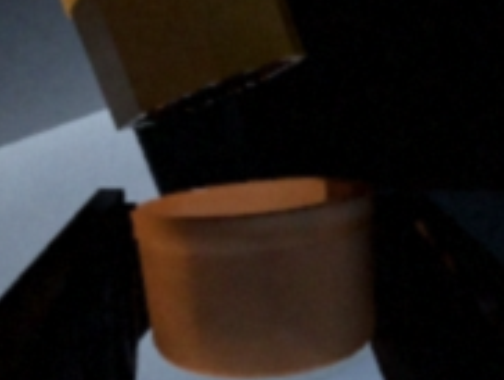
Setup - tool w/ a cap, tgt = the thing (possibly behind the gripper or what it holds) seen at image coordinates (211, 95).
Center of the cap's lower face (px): [248, 196]
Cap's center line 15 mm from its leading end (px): [259, 305]
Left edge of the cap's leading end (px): [131, 209]
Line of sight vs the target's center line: 86.1°
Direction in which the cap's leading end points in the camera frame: [-0.11, -0.98, -0.19]
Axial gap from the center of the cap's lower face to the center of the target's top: 13.8 mm
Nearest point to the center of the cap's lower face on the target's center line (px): [248, 196]
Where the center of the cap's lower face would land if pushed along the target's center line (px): [211, 95]
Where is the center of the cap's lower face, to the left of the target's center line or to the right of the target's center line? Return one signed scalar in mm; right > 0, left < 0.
0.0
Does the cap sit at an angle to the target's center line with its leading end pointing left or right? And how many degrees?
Right, 14.4°
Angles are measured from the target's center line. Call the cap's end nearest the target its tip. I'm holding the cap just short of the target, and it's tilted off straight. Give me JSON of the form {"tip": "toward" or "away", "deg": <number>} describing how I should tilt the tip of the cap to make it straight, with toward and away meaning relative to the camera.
{"tip": "away", "deg": 1.9}
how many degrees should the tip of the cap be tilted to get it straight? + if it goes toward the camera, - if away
-1.9°
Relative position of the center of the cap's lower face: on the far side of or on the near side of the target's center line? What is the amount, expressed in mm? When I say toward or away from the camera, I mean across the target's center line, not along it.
Can't tell exactly from this view: probably between 8.0 mm to the near side and 13.0 mm to the far side. I'd look again from closer, or from another side.
